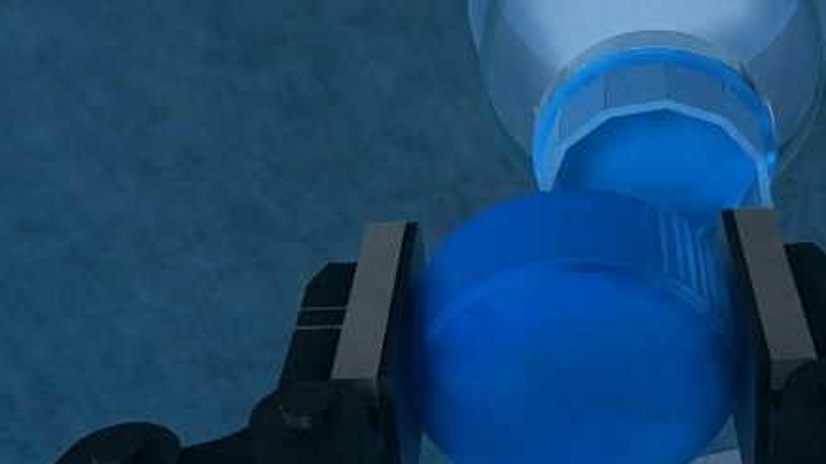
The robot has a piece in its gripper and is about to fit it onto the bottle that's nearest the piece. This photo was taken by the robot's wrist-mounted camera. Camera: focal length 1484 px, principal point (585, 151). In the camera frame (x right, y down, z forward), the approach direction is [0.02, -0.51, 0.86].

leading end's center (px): (572, 312)
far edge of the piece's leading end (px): (574, 424)
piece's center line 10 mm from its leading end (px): (575, 366)
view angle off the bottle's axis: 32.5 degrees
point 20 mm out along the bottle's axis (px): (659, 281)
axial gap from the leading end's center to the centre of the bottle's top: 32.5 mm
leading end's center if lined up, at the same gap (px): (662, 338)
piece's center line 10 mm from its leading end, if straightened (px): (570, 361)
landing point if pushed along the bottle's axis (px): (578, 178)

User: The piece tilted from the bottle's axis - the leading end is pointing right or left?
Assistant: left

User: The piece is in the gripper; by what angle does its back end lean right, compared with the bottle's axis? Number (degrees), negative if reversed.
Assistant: 3.2

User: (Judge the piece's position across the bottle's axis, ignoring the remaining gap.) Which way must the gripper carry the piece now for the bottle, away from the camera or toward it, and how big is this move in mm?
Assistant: Away from the camera, 4.1 mm.

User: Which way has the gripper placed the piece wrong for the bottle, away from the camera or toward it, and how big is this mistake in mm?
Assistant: Toward the camera, 4.1 mm.

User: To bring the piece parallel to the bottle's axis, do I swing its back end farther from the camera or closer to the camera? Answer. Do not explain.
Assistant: closer

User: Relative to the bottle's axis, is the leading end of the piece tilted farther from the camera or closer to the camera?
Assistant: closer

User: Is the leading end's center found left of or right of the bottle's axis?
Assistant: left

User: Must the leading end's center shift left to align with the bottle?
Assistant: no
